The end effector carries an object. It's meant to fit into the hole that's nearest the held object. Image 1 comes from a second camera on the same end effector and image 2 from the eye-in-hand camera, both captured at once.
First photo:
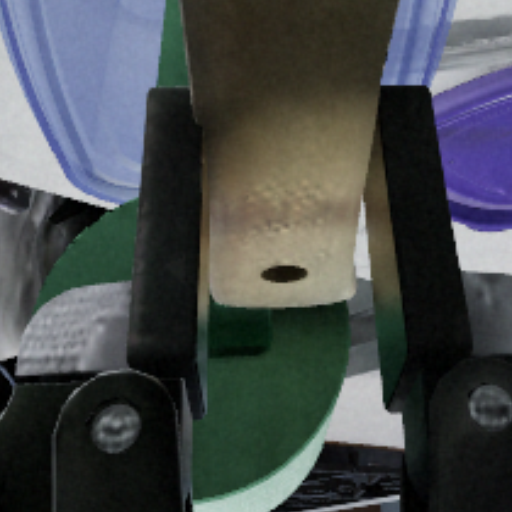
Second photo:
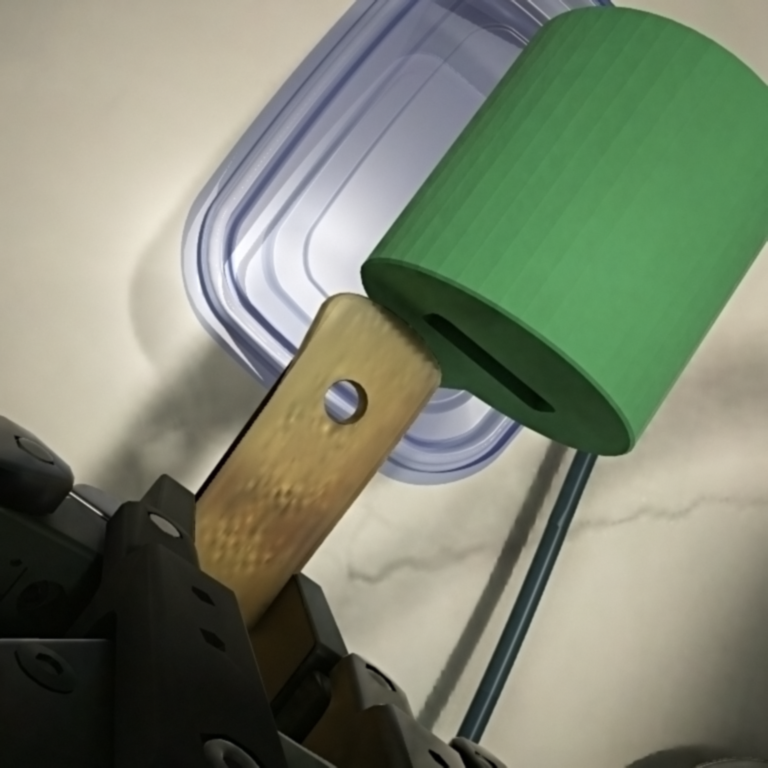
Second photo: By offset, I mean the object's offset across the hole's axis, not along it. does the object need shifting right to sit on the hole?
yes
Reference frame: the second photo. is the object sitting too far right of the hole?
no
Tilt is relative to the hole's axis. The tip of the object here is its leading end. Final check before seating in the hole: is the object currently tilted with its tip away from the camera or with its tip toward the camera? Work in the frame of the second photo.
It is tilted with its tip 3° toward the camera.
